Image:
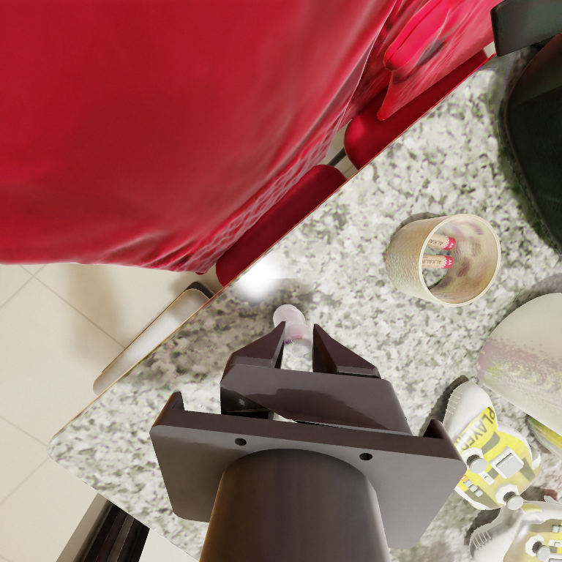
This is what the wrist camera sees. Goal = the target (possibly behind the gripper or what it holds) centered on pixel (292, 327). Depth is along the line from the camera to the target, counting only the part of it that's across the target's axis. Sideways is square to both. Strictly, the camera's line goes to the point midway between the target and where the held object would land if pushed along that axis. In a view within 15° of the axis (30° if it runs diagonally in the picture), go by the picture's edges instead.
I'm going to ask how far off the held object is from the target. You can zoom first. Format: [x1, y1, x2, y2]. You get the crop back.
[250, 280, 350, 380]
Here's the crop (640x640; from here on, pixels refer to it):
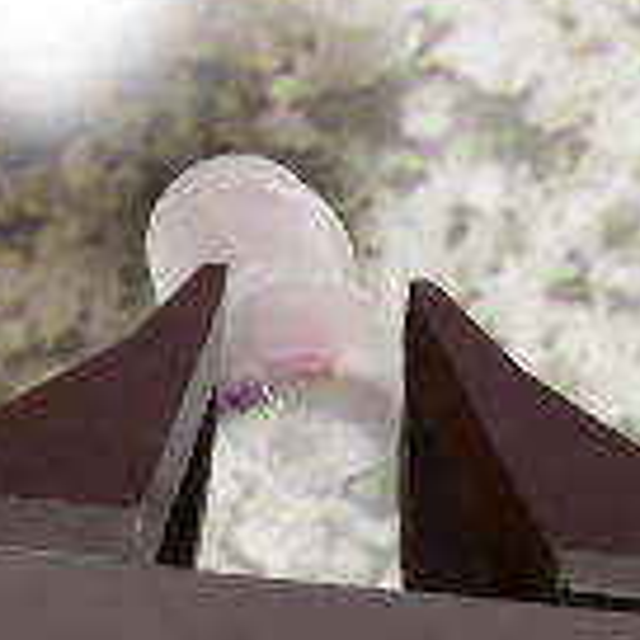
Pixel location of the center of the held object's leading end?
(311, 338)
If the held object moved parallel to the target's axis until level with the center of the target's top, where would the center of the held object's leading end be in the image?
(267, 265)
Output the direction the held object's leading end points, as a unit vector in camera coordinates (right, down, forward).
[0.08, -0.60, 0.80]
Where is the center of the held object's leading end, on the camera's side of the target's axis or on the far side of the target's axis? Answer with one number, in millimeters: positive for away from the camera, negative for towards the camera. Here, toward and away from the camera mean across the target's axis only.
-5
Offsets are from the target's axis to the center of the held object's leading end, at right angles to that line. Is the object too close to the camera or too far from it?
Too close
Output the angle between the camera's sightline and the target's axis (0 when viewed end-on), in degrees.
23 deg
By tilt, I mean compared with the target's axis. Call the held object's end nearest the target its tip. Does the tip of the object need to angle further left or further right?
Further left
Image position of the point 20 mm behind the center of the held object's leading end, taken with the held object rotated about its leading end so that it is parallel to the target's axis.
(351, 404)
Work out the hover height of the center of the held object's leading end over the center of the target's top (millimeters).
28 mm
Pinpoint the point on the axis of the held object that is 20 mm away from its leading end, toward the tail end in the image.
(307, 477)
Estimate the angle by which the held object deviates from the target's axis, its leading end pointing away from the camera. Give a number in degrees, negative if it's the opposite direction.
-20
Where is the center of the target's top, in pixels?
(269, 300)
